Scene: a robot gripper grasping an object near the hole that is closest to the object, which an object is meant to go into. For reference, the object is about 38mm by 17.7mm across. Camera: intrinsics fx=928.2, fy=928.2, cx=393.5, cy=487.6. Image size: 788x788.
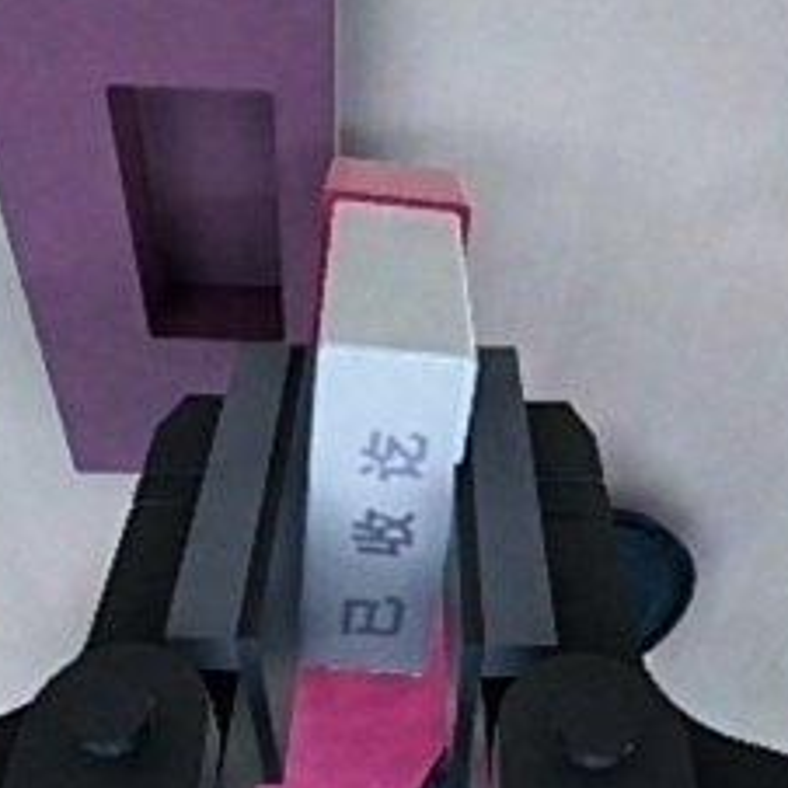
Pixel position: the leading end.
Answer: (382, 296)
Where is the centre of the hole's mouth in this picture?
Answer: (204, 227)
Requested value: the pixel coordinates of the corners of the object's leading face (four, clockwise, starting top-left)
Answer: (332, 155), (460, 170), (425, 418), (313, 407)
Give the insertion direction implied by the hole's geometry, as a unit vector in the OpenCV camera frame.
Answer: [-0.01, -0.72, 0.69]
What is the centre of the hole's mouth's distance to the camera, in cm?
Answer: 15.5 cm
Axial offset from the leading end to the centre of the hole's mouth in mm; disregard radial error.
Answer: 15.8 mm
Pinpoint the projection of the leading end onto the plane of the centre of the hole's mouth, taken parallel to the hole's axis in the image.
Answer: (382, 239)
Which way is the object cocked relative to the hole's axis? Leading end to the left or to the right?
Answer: Right
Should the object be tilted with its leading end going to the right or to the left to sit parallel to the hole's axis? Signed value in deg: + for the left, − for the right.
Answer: 3
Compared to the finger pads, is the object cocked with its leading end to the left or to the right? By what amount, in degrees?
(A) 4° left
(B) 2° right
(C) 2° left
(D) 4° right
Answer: C
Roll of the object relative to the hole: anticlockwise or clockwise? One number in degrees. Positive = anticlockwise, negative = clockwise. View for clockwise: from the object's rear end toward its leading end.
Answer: -4
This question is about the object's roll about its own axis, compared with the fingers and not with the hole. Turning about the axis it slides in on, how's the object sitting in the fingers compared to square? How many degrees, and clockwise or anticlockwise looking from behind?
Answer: 6 degrees clockwise
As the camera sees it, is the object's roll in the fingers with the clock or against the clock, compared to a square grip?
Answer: with the clock
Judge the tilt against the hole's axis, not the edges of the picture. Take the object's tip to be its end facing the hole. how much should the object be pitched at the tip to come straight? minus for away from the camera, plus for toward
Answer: +16°
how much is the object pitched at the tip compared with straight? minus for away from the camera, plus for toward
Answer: -16°
